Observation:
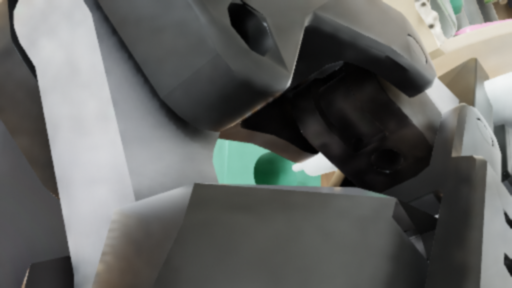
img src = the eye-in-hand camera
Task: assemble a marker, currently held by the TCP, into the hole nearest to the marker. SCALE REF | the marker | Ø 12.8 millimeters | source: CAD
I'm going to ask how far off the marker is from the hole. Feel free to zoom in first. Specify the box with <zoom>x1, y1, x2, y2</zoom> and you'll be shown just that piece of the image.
<zoom>240, 110, 360, 230</zoom>
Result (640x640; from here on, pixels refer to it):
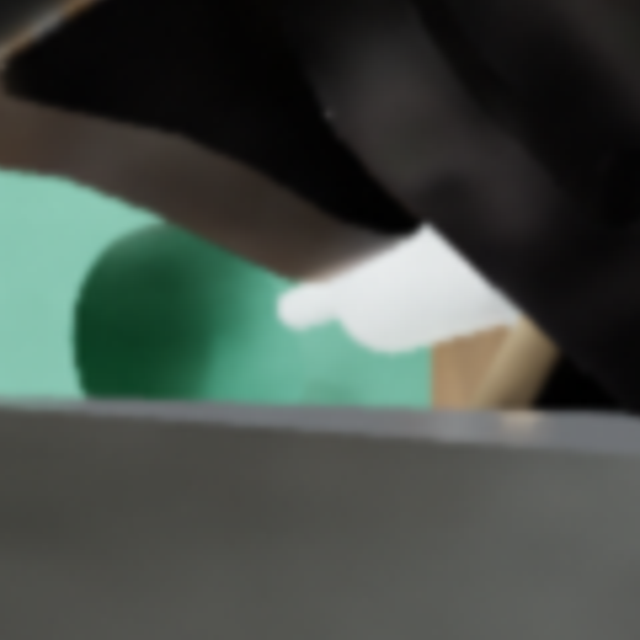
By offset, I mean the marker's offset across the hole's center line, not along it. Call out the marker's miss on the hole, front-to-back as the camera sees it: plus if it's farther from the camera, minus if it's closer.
+4 mm
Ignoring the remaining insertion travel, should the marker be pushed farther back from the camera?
No.
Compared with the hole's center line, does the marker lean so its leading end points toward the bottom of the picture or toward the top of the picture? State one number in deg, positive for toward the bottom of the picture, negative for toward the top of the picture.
-4
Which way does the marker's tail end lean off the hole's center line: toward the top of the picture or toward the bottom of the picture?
down
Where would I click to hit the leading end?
(286, 312)
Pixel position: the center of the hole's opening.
(190, 355)
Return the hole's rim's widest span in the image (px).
277
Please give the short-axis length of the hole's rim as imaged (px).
220
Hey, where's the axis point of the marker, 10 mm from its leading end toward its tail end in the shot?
(383, 282)
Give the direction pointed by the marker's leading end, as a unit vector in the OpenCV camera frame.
[-0.51, 0.21, 0.83]
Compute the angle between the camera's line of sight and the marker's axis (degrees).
36
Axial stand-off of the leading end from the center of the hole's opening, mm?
5 mm
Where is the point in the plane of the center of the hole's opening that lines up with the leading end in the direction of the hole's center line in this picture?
(236, 334)
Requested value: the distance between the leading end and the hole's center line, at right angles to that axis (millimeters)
4
